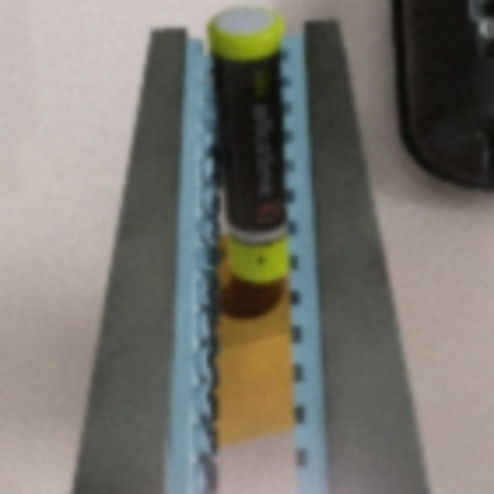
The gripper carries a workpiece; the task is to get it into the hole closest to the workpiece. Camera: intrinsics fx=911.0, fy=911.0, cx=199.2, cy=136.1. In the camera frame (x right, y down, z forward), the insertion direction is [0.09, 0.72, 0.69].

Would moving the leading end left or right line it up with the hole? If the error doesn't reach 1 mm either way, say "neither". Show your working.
Leading end at (261, 267), hole at (244, 285)
Gap along the axis ≈ 4.6 mm
Pushed straight in, it lands at (262, 284)
Its miss has a component of 18.5 px right
Scale that way ≈ 6.09 px/mm
Offset = 18.5 / 6.09 = 3.0 mm
=> Left
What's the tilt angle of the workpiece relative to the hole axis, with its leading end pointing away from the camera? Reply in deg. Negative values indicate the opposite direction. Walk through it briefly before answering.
If it were straight, the workpiece would be seen about 38° from end-on
It's seen about 48° from end-on
Its tail end leans 48 - 38 = 10° away from the camera, so its leading end points towards the camera
=> -10
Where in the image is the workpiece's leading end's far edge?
(259, 246)
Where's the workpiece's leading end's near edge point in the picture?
(263, 289)
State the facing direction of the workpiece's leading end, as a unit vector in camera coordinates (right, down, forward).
[0.09, 0.83, 0.56]
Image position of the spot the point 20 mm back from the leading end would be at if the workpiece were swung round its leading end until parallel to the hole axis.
(255, 182)
